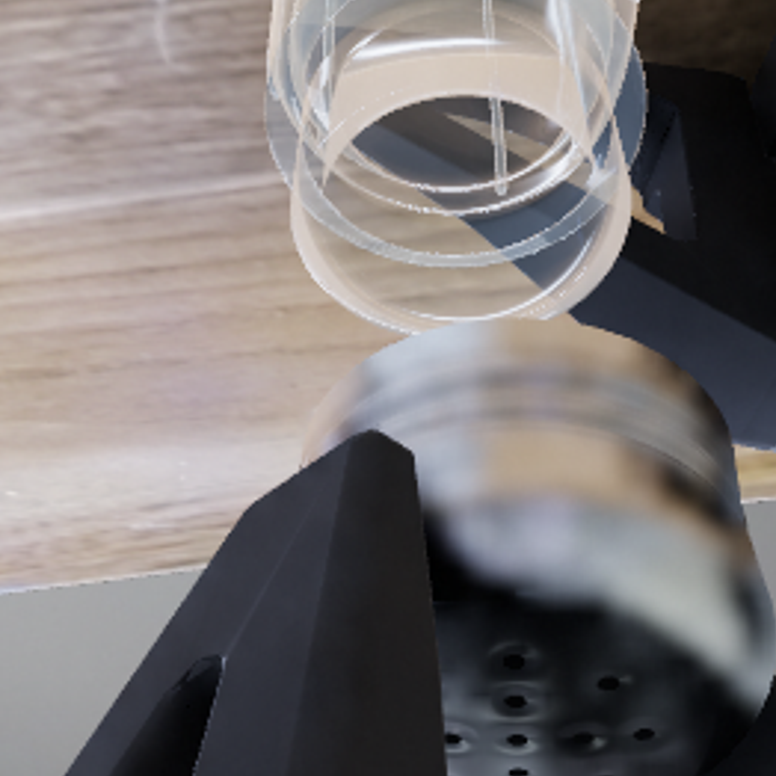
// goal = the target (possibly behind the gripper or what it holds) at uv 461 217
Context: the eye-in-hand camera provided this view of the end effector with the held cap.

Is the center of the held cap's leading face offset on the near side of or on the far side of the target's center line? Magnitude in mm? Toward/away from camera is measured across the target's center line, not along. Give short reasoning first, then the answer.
Leading end at (517, 477), target at (461, 217)
Gap along the axis ≈ 22.3 mm
Pushed straight on, it lands at (500, 289)
Its miss has a component of 74.7 px to the far side
Scale that way ≈ 8.61 px/mm
Offset = 74.7 / 8.61 = 8.7 mm
Answer: Far side, 8.7 mm
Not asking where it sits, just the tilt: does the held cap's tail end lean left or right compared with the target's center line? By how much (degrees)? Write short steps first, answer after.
Leading end at (517, 477)
20 mm back along its center line: (517, 719)
If it were straight, that would be at (539, 720)
The difference has a component of 21.1 px left
At about 15.61 px/mm, that's 21.1 / 15.61 = 1.4 mm
Its tail end leans asin(1.4 / 20) = 4° that way, so its leading end points right
Answer: Left, 4°
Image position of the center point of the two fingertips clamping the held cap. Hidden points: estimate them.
(528, 587)
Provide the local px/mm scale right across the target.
11.4
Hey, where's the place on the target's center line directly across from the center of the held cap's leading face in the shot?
(471, 402)
